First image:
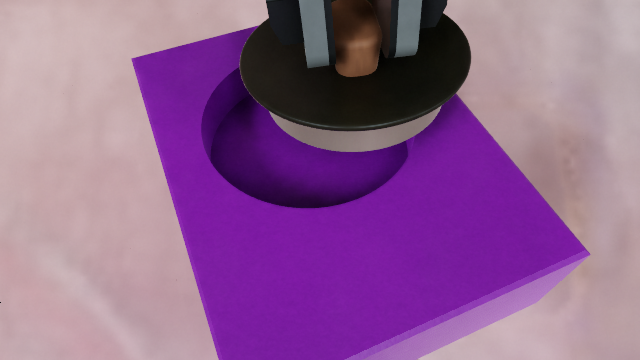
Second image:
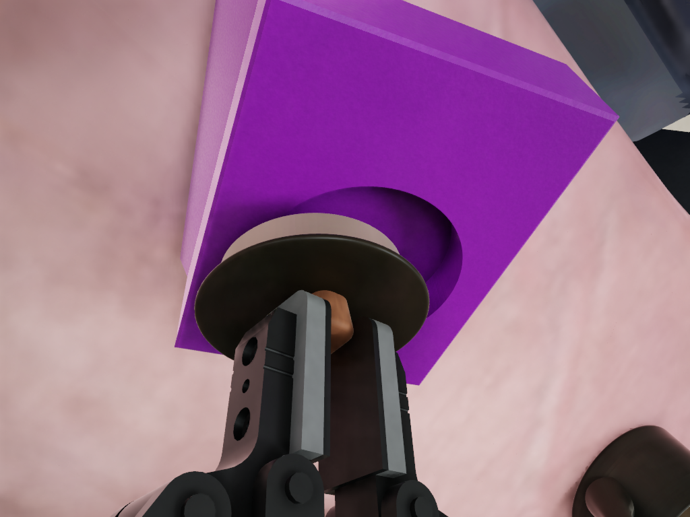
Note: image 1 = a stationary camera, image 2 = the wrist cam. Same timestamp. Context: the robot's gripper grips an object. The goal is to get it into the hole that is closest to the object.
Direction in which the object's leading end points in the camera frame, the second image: [-0.07, -0.75, 0.66]

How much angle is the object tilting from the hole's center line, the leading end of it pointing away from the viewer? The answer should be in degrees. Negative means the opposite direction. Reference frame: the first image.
-5.6
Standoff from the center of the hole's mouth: 5 mm
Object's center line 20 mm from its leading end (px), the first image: [352, 26]
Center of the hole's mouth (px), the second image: [358, 274]
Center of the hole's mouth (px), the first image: [308, 117]
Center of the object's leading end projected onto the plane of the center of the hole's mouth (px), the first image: [352, 102]
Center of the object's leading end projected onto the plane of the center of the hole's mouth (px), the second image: [311, 265]

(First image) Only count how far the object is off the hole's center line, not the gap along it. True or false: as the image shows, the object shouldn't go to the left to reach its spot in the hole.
False

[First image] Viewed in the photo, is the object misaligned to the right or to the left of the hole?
Right
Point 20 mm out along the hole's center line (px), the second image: [366, 326]
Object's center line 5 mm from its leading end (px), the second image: [312, 291]
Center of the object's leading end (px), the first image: [353, 89]

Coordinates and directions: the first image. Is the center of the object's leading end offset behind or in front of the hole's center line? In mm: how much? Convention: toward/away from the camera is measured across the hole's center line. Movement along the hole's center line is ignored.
Behind, 6 mm
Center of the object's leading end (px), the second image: [312, 277]

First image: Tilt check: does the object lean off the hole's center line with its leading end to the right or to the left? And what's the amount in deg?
Right, 4.5°

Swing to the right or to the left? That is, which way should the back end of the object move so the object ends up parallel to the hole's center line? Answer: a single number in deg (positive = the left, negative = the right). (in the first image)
-4.5
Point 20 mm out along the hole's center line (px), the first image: [307, 62]
